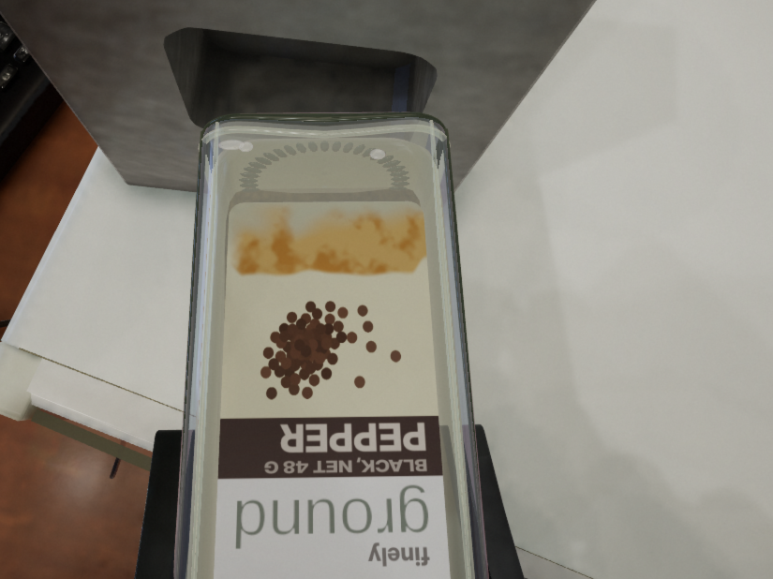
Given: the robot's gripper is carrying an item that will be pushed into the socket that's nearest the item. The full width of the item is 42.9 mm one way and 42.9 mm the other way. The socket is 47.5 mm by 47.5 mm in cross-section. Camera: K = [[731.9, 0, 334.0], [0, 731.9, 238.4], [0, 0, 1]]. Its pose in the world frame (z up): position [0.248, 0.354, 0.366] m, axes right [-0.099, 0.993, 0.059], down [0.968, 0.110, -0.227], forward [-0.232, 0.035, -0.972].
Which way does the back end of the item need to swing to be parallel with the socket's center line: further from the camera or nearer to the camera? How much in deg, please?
Further, 10.1°
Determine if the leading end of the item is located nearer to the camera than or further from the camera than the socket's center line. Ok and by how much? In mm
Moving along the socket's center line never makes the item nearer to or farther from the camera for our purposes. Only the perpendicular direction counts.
0 mm
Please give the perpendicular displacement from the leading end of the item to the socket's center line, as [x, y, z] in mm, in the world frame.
[0.0, -6.0, 0.3]
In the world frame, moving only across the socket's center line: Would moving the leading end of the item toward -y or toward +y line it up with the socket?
-y
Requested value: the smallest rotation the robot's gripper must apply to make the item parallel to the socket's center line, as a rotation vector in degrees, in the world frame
[0, 10, -6]
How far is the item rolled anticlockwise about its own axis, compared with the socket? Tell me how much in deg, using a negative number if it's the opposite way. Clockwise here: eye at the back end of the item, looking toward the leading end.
2.5
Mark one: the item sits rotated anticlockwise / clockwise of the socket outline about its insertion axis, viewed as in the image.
anticlockwise
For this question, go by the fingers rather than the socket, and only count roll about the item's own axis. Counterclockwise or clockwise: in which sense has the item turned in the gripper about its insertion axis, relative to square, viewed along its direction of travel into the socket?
Counterclockwise
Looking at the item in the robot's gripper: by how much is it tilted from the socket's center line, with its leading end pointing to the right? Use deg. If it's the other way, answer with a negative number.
-6.0
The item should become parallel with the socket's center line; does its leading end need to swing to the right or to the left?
Right
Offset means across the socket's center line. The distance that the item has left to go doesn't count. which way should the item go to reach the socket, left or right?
left
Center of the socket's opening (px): [300, 100]
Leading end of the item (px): [324, 167]
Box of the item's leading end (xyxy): [195, 104, 452, 214]
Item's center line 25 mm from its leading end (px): [326, 292]
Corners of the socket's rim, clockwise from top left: [154, 22], [446, 56], [404, 155], [194, 131]
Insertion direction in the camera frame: [0.10, -0.97, 0.23]
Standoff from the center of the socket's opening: 13 mm
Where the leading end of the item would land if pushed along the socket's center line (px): [331, 104]
